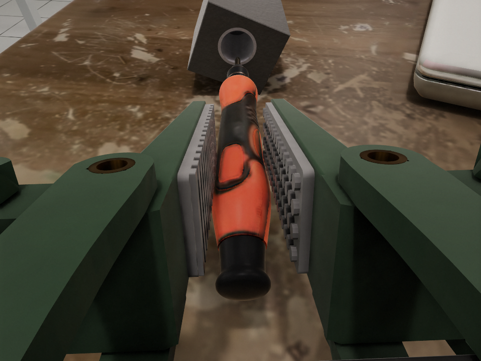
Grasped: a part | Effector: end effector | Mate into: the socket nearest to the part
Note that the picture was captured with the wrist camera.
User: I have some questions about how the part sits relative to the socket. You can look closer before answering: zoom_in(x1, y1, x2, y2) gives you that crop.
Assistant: zoom_in(140, 0, 300, 160)
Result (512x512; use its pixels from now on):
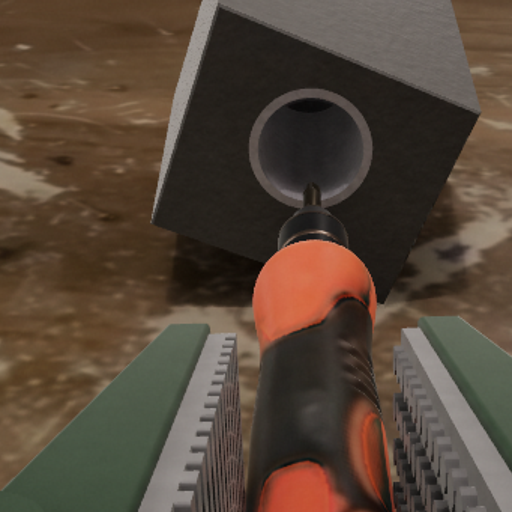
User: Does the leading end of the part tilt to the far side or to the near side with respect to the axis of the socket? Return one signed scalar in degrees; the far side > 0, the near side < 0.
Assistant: -1.1
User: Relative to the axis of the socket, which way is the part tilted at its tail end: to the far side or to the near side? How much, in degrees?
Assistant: far side, 1.1°
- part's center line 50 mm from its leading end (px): (316, 368)
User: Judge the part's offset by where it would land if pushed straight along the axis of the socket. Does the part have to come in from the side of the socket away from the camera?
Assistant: No
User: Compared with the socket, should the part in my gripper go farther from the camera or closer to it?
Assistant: It should go farther from the camera.
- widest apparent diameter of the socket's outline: 106 px
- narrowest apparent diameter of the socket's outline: 103 px
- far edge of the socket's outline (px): (311, 201)
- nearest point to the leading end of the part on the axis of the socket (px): (311, 207)
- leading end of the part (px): (311, 183)
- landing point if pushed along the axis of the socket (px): (310, 128)
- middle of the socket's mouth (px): (310, 151)
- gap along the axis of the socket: 21 mm
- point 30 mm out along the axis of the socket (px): (312, 236)
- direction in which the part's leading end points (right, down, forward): [-0.02, -0.75, 0.66]
